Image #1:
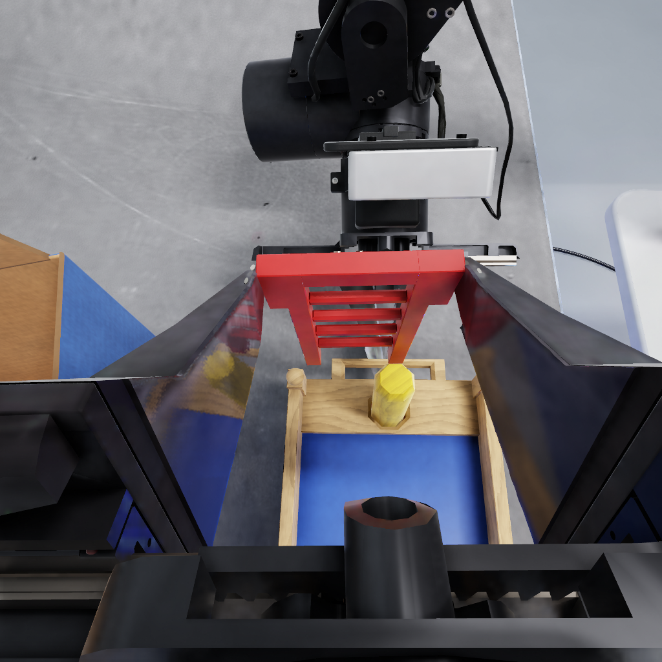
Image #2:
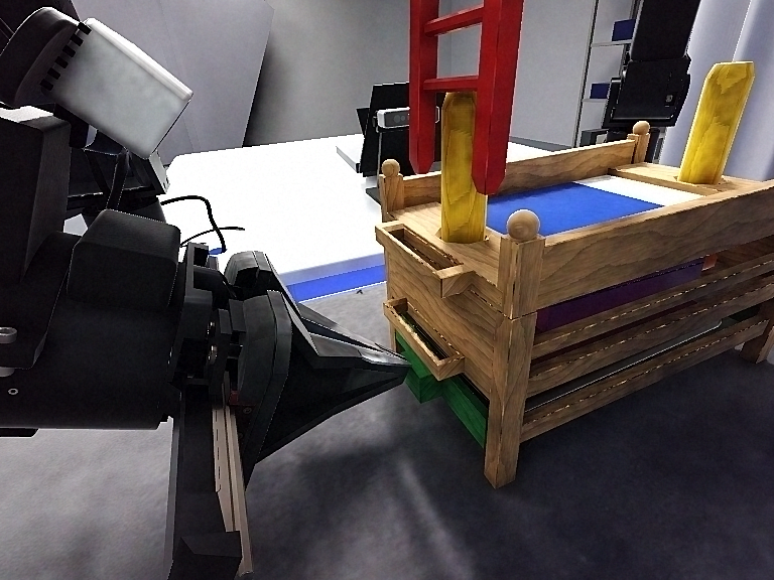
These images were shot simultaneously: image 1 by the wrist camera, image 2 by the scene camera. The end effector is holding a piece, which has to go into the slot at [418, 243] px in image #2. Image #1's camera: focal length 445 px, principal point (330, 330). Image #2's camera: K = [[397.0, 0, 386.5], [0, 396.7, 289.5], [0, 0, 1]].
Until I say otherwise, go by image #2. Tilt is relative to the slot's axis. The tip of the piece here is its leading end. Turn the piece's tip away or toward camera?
away
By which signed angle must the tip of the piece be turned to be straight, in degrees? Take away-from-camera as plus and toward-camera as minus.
+3°
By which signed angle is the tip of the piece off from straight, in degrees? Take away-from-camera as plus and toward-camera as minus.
-3°
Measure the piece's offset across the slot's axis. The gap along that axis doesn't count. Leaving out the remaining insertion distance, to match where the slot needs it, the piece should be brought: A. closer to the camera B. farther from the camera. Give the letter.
B
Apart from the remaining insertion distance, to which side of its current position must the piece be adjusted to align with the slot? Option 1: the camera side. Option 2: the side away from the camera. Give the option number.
2
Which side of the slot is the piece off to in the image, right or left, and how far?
Right, 11.7 mm
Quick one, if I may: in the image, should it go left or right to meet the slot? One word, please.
left
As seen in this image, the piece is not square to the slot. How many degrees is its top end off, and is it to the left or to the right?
3 degrees, to the right
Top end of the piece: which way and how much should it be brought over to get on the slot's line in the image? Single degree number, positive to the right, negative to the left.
-3°
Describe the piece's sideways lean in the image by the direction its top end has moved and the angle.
Right, 3°
